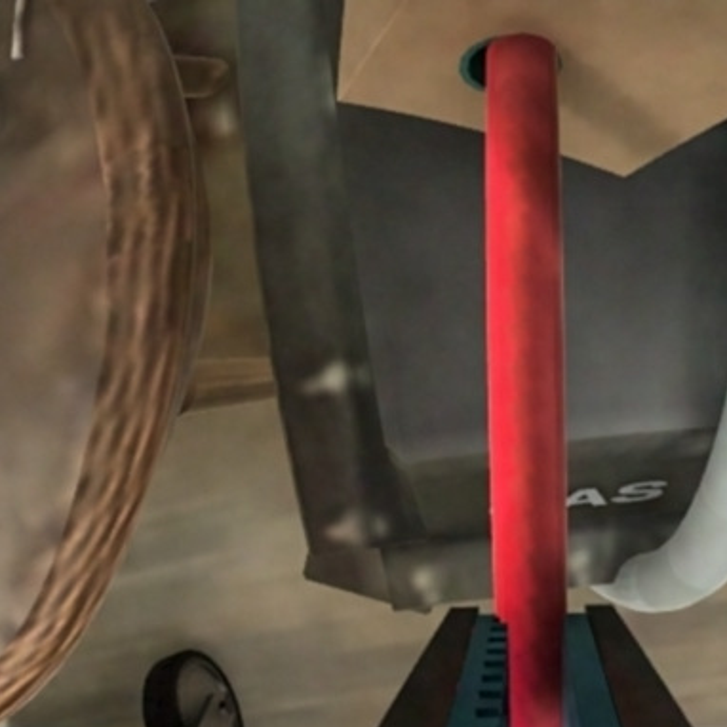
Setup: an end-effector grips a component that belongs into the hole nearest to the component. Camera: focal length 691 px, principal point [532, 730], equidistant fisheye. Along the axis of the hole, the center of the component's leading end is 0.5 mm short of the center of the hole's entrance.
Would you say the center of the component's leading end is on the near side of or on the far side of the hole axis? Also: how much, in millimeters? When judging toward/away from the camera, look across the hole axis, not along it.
4 mm to the near side
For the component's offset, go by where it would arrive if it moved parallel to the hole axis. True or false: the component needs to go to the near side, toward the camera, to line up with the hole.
False
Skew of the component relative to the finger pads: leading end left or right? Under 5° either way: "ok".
ok
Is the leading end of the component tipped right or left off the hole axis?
right
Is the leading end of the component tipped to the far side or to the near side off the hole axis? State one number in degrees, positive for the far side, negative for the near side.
-1
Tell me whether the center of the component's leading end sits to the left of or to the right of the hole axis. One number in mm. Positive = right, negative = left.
2
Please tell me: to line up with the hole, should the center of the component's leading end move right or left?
left
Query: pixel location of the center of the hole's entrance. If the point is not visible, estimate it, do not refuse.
[510, 66]
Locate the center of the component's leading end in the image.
[522, 53]
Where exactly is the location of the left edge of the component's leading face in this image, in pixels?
[486, 55]
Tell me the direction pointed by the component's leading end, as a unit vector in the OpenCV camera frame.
[-0.02, -0.97, -0.24]
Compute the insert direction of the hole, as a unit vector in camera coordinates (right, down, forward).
[-0.05, -0.97, -0.22]
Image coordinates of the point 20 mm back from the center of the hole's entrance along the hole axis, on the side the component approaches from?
[516, 163]
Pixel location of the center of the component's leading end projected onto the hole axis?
[510, 69]
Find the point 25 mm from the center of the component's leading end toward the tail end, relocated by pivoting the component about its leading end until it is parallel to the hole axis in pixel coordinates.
[531, 180]
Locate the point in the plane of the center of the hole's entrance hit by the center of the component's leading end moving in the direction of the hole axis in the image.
[521, 51]
